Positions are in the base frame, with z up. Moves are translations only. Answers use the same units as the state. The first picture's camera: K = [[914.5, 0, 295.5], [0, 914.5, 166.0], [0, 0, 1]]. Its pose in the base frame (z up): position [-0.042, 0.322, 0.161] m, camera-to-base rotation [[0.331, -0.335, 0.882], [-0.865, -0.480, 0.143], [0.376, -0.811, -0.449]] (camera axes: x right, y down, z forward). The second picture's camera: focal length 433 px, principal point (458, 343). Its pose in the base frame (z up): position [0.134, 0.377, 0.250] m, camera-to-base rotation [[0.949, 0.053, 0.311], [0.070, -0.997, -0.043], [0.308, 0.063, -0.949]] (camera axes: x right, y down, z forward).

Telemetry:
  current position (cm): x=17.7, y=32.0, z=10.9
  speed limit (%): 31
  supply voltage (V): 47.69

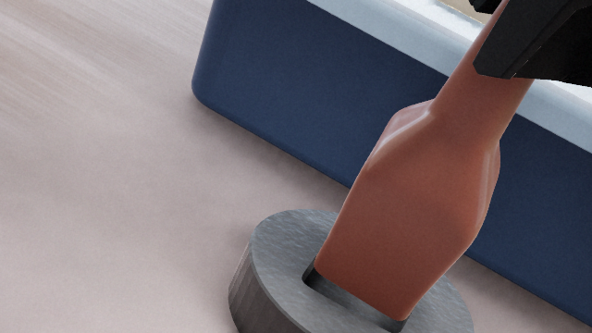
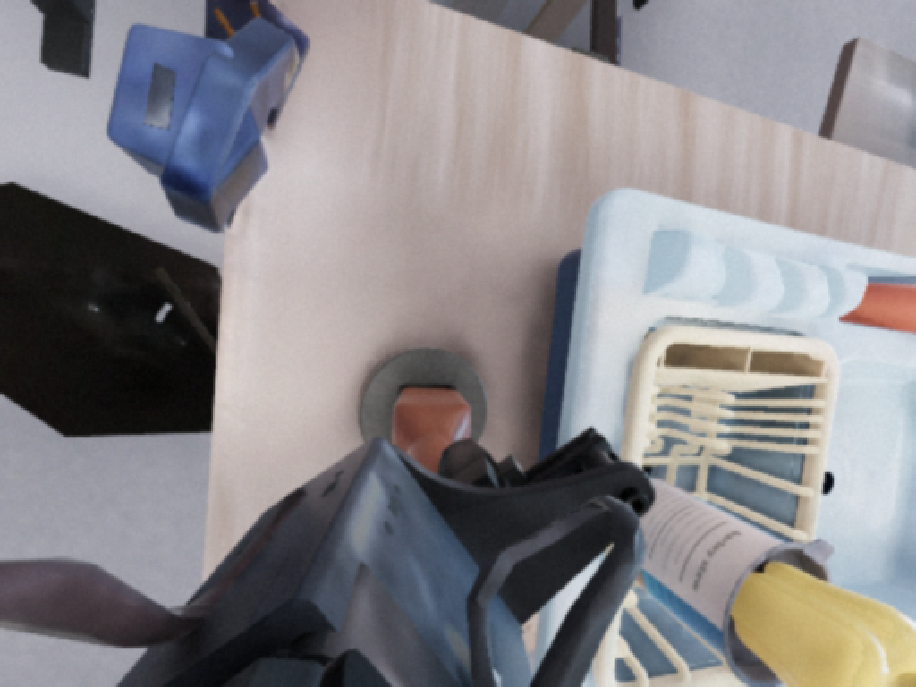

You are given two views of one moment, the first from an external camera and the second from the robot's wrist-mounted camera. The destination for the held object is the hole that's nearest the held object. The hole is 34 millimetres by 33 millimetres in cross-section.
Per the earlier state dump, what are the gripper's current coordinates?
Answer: x=17.7, y=32.0, z=10.9
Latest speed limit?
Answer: 31%
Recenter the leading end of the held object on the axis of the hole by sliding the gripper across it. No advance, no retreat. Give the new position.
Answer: x=17.7, y=32.0, z=10.9
